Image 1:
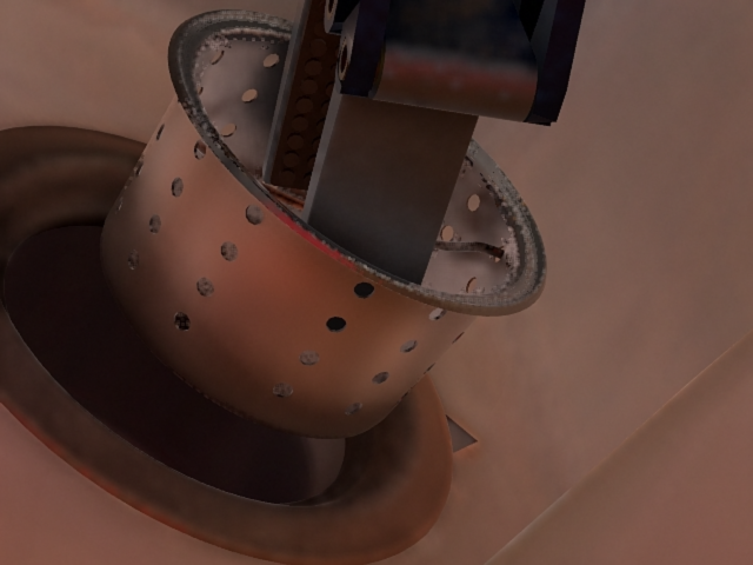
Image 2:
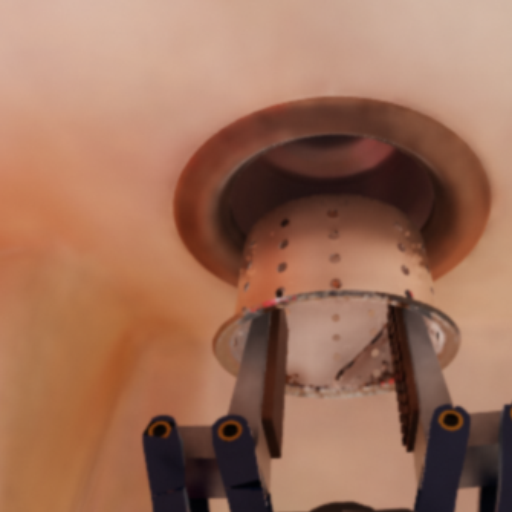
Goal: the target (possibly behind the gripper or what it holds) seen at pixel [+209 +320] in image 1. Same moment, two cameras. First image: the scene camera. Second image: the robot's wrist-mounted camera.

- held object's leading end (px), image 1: (246, 318)
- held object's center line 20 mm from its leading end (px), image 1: (302, 241)
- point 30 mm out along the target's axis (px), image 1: (292, 203)
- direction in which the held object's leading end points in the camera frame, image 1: [-0.54, 0.71, 0.45]
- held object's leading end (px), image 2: (333, 249)
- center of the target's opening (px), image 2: (333, 231)
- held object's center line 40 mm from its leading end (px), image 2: (337, 351)
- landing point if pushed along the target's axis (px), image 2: (333, 241)
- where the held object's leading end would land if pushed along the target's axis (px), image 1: (236, 332)
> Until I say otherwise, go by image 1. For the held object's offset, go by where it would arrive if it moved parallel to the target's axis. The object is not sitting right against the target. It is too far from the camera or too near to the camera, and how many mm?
Too far from the camera, by 2.1 mm.
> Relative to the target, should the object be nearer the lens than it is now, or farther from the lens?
Nearer
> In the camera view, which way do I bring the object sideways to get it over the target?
To the left
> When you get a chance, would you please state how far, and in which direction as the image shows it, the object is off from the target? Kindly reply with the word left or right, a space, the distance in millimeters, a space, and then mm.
right 5.4 mm
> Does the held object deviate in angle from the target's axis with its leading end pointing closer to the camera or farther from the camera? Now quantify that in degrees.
0 degrees
